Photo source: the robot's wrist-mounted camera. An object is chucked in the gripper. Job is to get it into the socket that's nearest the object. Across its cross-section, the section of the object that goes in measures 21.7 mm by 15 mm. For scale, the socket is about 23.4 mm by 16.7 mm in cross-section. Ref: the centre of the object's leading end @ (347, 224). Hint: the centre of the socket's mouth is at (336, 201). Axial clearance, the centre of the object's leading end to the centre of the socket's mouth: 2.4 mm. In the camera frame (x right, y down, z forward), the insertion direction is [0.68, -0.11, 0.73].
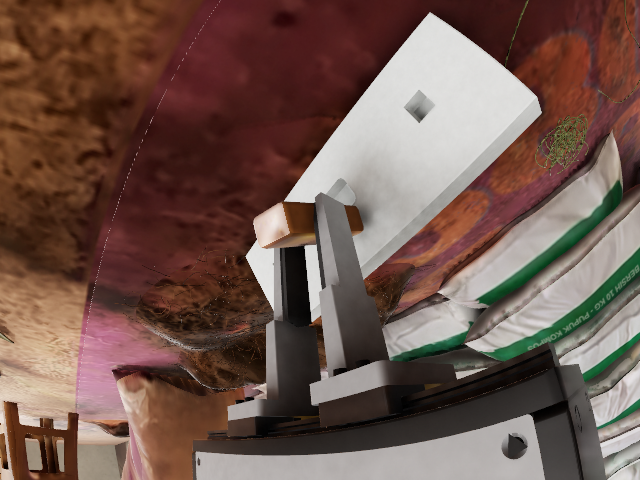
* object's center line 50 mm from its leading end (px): (275, 225)
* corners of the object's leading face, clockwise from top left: (329, 219), (358, 205), (366, 230), (336, 242)
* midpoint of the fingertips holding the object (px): (307, 221)
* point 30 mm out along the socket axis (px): (296, 202)
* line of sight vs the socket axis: 40 deg
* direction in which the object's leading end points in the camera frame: [0.65, -0.05, 0.76]
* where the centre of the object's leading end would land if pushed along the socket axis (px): (350, 224)
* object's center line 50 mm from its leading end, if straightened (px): (272, 233)
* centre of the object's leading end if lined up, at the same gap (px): (334, 201)
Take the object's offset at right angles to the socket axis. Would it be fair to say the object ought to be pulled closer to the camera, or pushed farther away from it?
pushed
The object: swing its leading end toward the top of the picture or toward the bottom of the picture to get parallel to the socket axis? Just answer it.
up
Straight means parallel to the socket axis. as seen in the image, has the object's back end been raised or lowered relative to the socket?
it's been raised.
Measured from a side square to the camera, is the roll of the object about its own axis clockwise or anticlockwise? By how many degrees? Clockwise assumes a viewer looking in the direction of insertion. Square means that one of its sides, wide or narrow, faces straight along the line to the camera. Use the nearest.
anticlockwise, 19 deg
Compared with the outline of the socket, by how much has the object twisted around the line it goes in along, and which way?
Clockwise, 19°.
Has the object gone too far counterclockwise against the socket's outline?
No
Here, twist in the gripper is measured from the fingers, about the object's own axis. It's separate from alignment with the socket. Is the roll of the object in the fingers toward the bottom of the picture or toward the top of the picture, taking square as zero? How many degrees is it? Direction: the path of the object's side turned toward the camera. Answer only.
down, 13 deg
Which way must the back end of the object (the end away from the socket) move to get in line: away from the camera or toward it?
Away from the camera
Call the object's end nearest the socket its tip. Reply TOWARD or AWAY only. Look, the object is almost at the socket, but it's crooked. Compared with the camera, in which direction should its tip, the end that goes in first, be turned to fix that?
TOWARD
